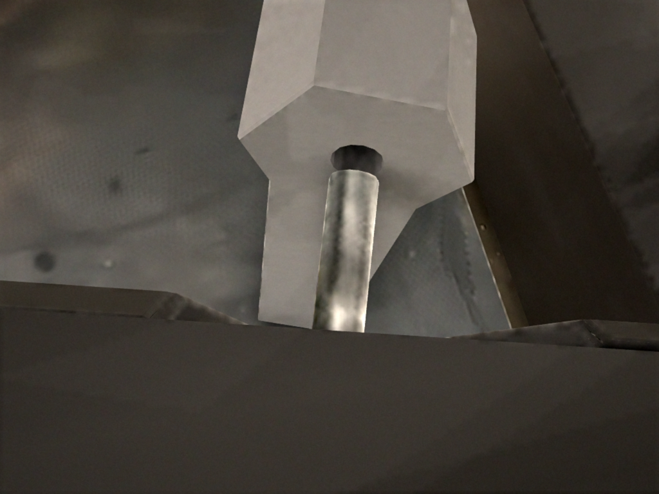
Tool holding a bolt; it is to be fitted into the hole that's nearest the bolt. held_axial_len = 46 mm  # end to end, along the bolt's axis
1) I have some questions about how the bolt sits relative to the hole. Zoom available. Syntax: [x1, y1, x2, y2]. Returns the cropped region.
[220, 130, 510, 420]
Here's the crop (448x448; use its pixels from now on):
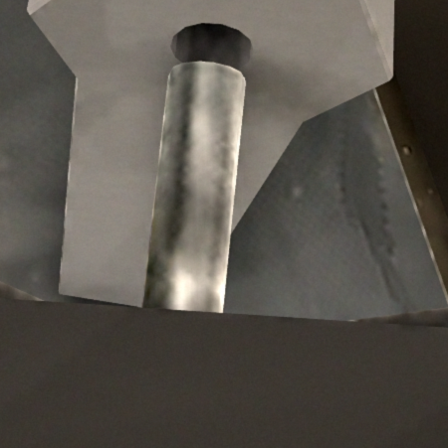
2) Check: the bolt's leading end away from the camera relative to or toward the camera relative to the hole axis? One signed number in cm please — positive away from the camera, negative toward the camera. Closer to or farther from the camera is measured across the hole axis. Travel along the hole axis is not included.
0.08
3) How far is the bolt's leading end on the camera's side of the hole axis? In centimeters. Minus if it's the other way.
-0.08
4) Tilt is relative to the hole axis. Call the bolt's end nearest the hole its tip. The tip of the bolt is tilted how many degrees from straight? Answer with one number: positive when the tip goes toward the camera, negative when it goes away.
+14°
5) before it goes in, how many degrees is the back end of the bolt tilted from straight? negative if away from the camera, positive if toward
-14°
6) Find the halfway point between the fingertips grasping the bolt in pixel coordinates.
(168, 395)
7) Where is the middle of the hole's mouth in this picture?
(212, 48)
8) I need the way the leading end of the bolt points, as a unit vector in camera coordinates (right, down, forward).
[0.11, -0.96, 0.25]
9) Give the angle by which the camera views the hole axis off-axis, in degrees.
56°
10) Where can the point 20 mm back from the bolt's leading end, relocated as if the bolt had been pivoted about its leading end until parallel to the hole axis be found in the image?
(189, 247)
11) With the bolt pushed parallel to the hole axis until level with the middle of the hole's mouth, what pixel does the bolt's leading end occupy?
(209, 52)
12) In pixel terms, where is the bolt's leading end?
(207, 72)
